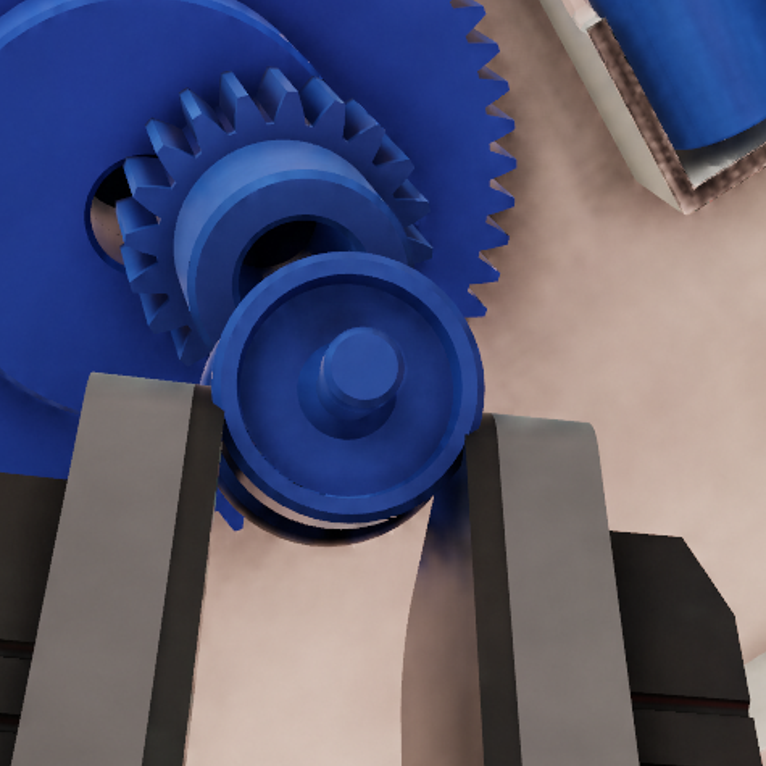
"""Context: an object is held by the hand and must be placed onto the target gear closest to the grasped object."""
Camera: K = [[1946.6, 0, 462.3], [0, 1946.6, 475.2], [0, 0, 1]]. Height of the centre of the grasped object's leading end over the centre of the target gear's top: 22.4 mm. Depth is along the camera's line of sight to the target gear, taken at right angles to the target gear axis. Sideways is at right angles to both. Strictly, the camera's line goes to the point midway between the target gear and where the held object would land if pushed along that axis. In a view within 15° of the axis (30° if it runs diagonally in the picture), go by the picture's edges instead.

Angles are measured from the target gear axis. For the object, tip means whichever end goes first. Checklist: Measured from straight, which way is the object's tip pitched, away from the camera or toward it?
The tip is pitched 25° away from the camera.
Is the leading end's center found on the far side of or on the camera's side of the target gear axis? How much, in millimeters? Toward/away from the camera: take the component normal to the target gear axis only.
0 mm
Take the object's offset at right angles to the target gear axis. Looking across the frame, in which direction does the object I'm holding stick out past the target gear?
To the left.
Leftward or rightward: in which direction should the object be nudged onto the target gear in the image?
Rightward
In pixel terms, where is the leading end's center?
(326, 418)
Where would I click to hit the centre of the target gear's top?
(303, 284)
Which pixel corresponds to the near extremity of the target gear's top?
(249, 183)
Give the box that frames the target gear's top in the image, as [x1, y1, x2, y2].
[188, 171, 415, 394]
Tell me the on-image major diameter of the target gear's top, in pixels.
231 px
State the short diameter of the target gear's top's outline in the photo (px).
221 px
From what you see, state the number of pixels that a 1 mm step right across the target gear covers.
15.2
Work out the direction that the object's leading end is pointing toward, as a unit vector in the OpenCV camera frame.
[-0.15, 0.07, 0.99]
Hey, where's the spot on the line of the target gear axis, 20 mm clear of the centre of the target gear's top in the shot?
(357, 378)
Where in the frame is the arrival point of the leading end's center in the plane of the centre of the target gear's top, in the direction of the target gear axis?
(271, 307)
